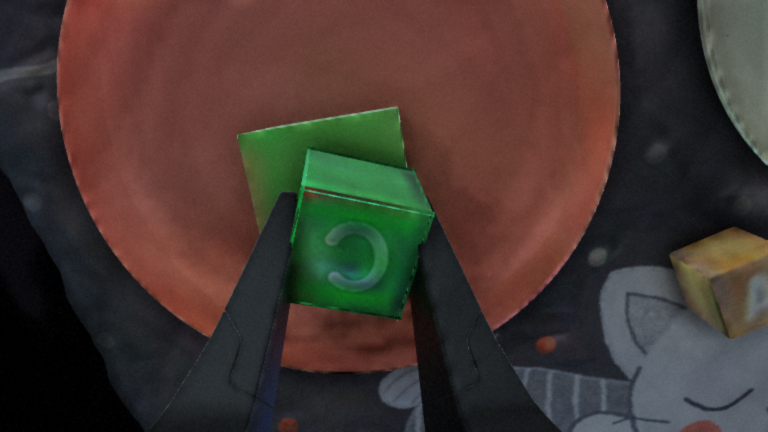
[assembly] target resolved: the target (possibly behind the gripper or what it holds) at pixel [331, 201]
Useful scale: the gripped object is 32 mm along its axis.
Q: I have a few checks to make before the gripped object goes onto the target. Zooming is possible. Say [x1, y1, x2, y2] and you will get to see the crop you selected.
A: [120, 0, 480, 360]
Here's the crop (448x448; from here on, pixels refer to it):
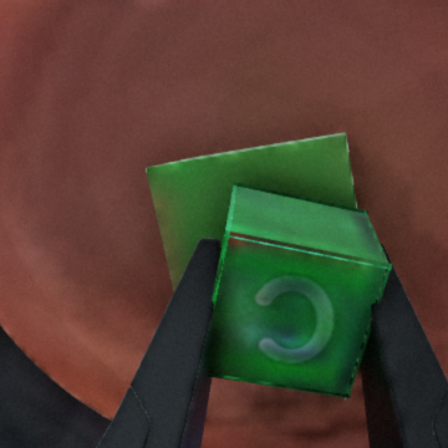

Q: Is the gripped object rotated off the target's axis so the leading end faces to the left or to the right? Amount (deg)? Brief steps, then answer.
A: Leading end at [287, 256]
30 mm back along its center line: [291, 317]
If it were straight, that would be at [274, 294]
The difference has a component of 16.4 px to the right
At about 5.12 px/mm, that's 16.4 / 5.12 = 3.2 mm
Its back end leans asin(3.2 / 30) = 6° that way, so its leading end points to the left
Final answer: left, 6°

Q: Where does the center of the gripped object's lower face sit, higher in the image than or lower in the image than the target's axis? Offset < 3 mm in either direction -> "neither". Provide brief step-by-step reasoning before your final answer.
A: Leading end at [287, 256], target at [262, 250]
Gap along the axis ≈ 5.6 mm
Pushed straight on, it lands at [289, 251]
Its miss has a component of 0.7 px toward the bottom of the picture
Scale that way ≈ 3.89 px/mm
Offset = 0.7 / 3.89 = 0.2 mm
Final answer: neither

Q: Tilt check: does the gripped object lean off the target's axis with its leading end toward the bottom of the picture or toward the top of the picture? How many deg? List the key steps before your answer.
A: Leading end at [287, 256]
30 mm back along its center line: [291, 317]
If it were straight, that would be at [274, 294]
The difference has a component of 24.2 px toward the bottom of the picture
At about 4.87 px/mm, that's 24.2 / 4.87 = 5.0 mm
Its back end leans asin(5.0 / 30) = 10° that way, so its leading end points toward the top of the picture
Final answer: up, 10°

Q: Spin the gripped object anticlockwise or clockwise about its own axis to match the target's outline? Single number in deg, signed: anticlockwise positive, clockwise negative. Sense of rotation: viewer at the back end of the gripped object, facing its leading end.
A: 23

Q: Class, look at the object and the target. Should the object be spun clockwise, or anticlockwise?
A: anticlockwise

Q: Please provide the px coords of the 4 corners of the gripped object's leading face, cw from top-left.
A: [234, 180], [368, 209], [334, 324], [209, 301]

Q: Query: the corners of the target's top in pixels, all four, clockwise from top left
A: [143, 167], [346, 134], [375, 328], [187, 355]

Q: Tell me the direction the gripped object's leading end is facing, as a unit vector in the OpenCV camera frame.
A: [-0.09, -0.42, 0.90]
